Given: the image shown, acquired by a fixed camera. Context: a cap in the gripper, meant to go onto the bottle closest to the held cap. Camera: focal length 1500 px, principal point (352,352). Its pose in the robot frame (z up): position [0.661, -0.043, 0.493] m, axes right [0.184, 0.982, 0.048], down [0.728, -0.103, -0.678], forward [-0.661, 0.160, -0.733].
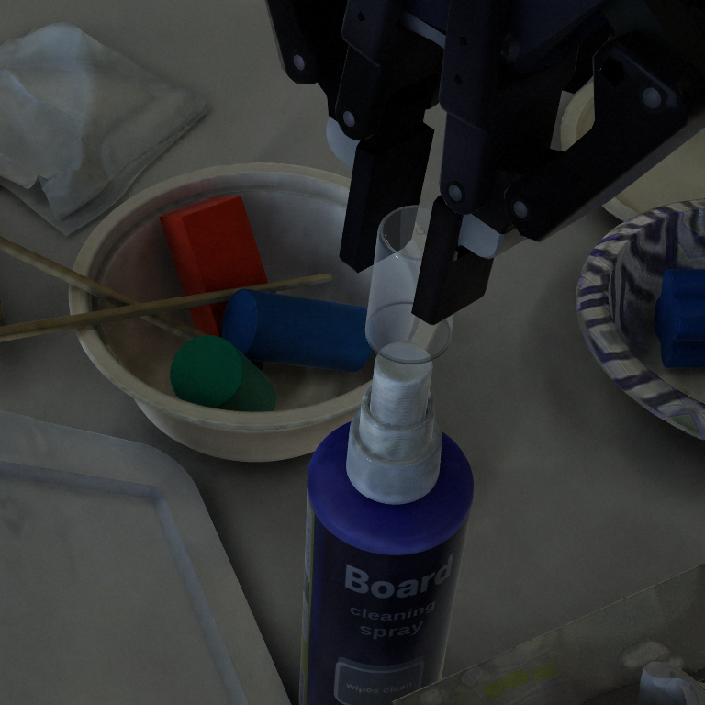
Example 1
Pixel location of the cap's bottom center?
(408,332)

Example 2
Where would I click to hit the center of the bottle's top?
(404,361)

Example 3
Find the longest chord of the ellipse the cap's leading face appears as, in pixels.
86

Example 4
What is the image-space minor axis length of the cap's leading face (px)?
63

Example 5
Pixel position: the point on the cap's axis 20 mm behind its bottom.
(414,279)

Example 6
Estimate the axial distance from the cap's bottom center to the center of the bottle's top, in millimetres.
14.8

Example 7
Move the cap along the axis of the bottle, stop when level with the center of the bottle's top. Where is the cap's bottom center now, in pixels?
(404,369)

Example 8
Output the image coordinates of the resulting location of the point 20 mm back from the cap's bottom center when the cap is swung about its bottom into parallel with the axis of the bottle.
(414,278)

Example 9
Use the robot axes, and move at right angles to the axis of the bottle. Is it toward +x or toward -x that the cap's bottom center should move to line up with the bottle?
-x

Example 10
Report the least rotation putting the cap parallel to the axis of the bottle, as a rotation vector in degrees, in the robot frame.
[0, 0, 0]

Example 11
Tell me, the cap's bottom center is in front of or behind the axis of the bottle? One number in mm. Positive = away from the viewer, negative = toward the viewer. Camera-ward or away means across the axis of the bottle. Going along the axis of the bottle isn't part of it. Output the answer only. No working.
-3.1

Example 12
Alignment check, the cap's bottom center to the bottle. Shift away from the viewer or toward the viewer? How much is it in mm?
3.1 mm away

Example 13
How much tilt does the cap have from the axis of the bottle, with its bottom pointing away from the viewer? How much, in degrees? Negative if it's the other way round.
0

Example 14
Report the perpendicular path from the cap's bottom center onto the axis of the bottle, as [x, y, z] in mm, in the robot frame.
[-3.1, 0.6, 0.0]
